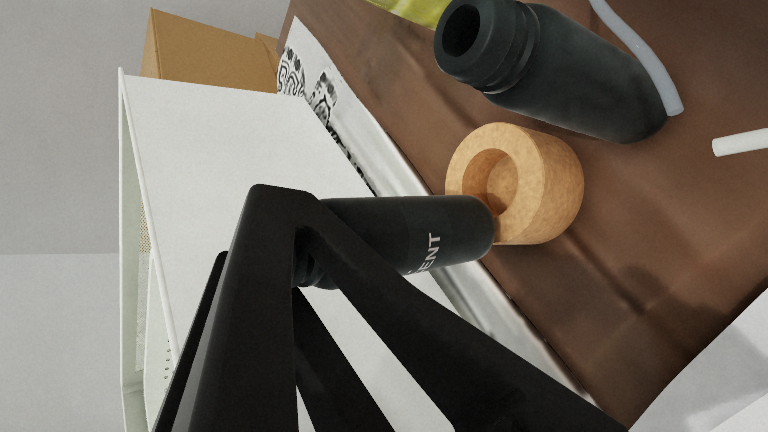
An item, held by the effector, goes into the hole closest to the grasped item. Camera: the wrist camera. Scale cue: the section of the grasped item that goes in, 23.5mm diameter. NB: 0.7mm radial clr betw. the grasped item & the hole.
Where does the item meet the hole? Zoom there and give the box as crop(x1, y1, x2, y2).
crop(290, 50, 590, 350)
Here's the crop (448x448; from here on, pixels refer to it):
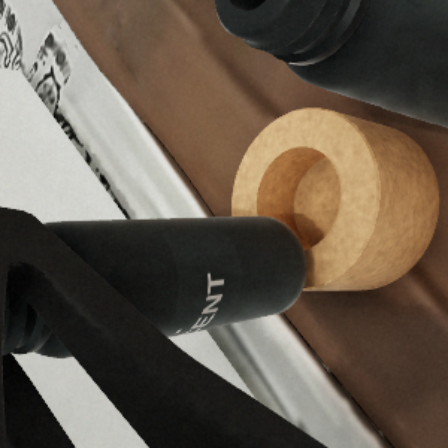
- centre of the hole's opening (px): (295,199)
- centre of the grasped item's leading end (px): (267,265)
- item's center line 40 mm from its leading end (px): (144,279)
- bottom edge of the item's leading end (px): (265,313)
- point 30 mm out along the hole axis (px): (203,186)
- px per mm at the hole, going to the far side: 3.3
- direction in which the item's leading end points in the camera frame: [0.73, -0.05, 0.68]
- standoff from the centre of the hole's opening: 5.0 mm
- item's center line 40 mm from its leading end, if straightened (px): (131,260)

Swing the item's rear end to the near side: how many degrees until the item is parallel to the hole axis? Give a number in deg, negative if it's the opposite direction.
-6

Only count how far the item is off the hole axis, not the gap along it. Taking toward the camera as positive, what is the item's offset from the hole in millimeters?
-2.7 mm

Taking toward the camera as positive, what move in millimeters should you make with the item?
2.7 mm

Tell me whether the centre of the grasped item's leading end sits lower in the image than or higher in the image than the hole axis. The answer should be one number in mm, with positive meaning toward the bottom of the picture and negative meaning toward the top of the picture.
+16.3

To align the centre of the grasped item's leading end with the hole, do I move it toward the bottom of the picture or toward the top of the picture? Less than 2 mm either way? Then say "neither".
up
